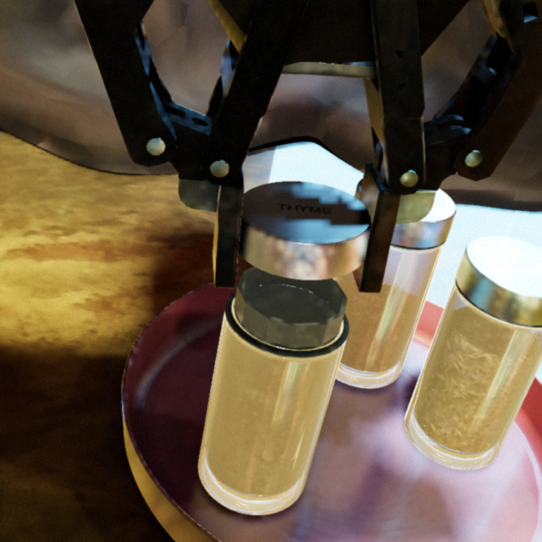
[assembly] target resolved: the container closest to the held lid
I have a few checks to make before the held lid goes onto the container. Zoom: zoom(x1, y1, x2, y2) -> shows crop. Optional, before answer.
zoom(210, 140, 410, 340)
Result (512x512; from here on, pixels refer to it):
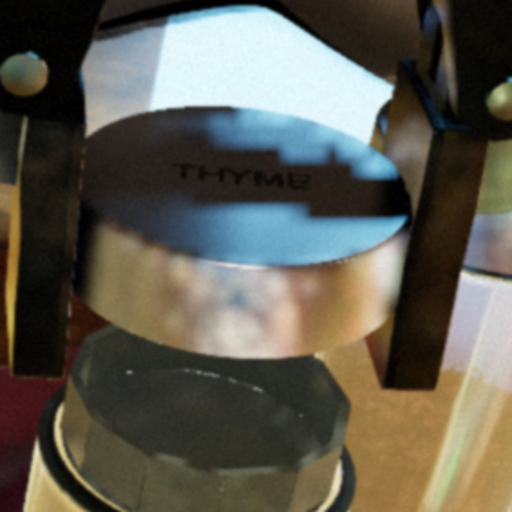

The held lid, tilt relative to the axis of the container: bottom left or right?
right

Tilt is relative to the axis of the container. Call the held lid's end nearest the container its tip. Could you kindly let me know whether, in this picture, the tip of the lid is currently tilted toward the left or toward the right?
The tip is tilted toward the right.

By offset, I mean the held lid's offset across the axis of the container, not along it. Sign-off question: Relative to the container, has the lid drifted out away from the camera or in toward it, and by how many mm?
Out away from the camera, 1.3 mm

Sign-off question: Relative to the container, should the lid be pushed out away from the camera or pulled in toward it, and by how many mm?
In toward the camera, 1.3 mm
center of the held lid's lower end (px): [230, 267]
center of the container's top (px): [211, 388]
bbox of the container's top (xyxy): [71, 310, 350, 476]
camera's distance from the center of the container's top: 26.0 cm
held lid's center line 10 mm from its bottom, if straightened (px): [246, 199]
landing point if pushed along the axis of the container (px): [204, 381]
